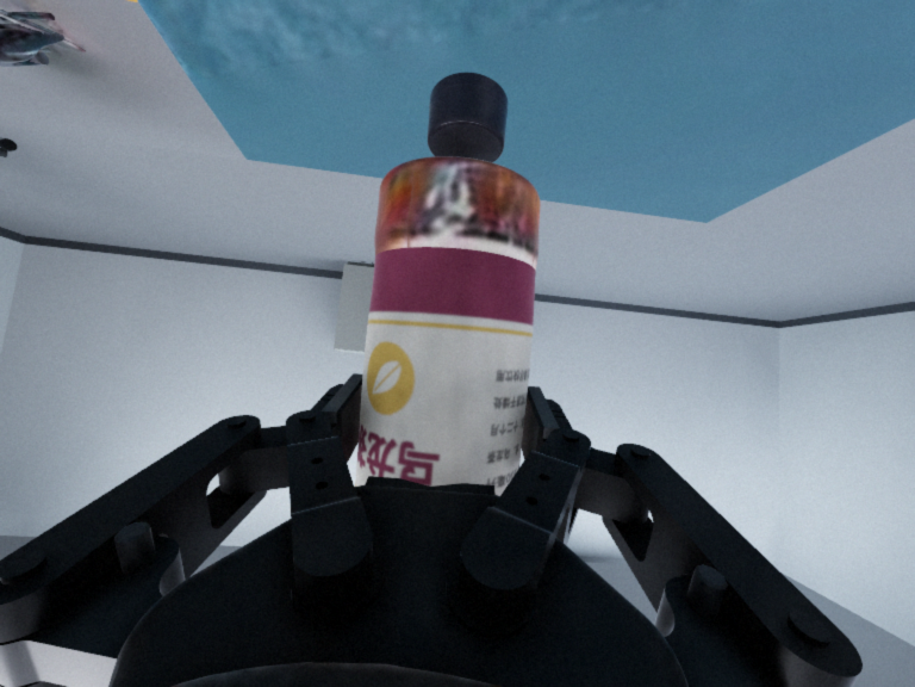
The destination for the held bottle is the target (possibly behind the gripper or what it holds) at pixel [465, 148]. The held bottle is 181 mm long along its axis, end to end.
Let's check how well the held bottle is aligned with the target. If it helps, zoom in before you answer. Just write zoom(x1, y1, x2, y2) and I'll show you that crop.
zoom(250, 70, 670, 490)
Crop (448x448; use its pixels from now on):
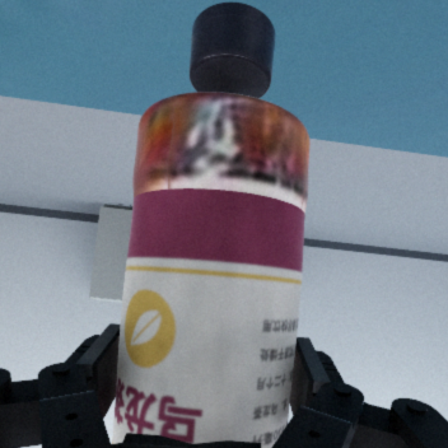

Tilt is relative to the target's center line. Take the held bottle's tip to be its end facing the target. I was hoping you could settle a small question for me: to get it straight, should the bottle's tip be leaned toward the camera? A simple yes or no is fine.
No

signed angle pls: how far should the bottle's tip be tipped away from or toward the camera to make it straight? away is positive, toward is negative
+6.1°

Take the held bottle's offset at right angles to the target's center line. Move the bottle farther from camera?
No

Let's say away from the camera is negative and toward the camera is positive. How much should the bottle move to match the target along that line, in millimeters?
+4 mm

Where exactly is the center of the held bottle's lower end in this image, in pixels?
(224, 128)

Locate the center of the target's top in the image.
(229, 83)

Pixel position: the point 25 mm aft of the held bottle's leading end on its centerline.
(219, 195)

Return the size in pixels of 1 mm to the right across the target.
2.7

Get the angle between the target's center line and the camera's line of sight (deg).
56.1

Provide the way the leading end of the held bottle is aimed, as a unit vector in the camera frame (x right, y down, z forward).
[0.08, -1.00, -0.01]

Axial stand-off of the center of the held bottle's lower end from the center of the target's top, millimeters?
15 mm

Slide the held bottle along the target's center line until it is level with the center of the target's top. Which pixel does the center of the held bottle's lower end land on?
(228, 90)

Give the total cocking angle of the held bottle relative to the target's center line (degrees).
6.1
